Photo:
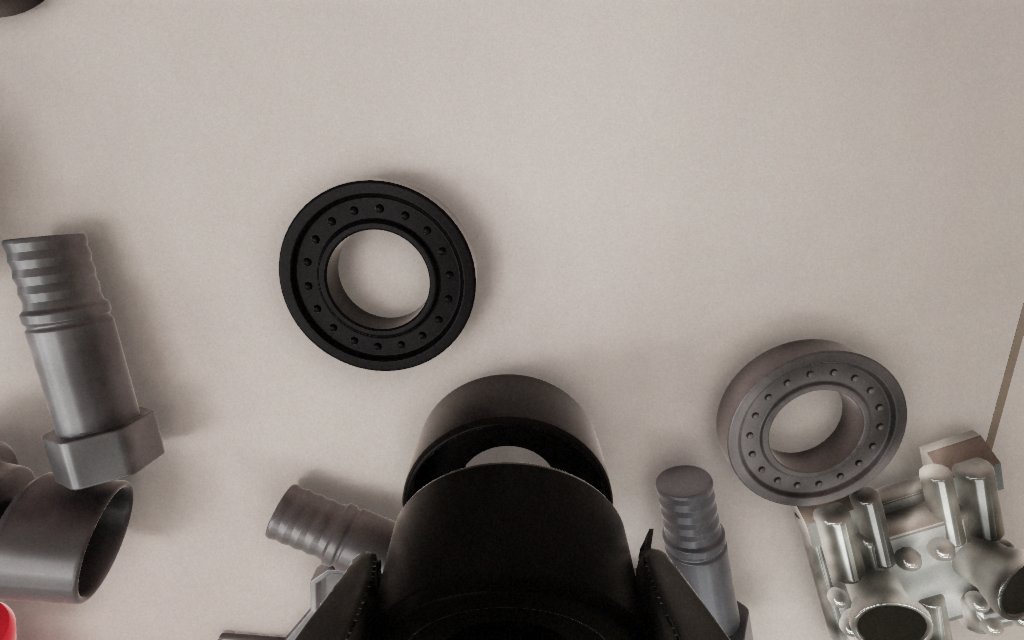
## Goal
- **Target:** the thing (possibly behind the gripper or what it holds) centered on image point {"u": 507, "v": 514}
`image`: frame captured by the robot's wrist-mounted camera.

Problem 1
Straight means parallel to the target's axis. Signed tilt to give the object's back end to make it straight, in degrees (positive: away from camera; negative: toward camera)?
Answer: -12°

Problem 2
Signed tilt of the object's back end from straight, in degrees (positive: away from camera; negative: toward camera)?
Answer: +12°

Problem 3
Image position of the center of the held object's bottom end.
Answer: (509, 541)

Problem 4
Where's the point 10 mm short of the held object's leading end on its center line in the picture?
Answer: (508, 590)

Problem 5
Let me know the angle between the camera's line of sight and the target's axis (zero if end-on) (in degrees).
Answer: 39

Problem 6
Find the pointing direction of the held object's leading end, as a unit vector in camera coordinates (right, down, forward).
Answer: [0.01, -0.52, 0.86]

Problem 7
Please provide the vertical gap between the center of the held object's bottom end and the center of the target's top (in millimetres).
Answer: 8.0

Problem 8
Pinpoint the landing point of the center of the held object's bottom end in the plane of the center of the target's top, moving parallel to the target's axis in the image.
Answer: (509, 513)
